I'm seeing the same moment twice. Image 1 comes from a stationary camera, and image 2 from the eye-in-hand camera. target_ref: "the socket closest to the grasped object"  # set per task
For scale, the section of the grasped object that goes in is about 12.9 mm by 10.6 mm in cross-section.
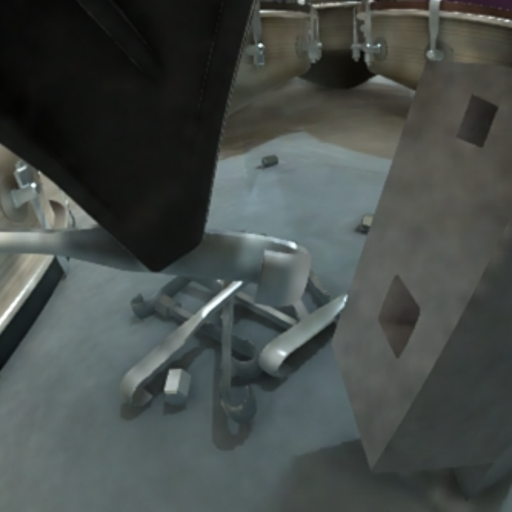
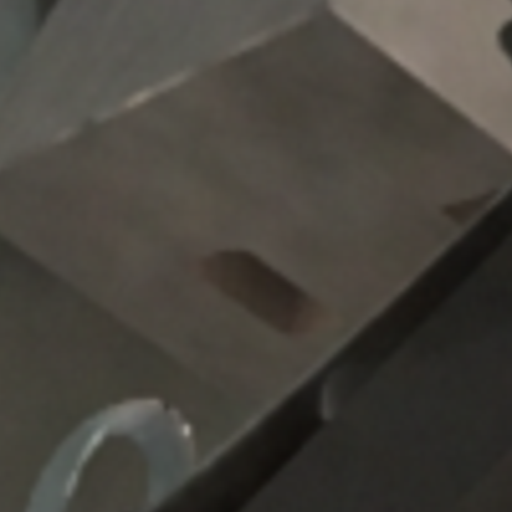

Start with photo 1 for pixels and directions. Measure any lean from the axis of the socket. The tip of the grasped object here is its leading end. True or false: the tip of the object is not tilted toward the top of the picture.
True

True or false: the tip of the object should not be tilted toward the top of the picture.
False

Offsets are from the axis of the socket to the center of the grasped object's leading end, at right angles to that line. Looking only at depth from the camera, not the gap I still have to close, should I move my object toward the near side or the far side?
Toward the near side.

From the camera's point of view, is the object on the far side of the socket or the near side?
The far side

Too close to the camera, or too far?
Too far.

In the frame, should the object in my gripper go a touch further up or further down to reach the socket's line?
down
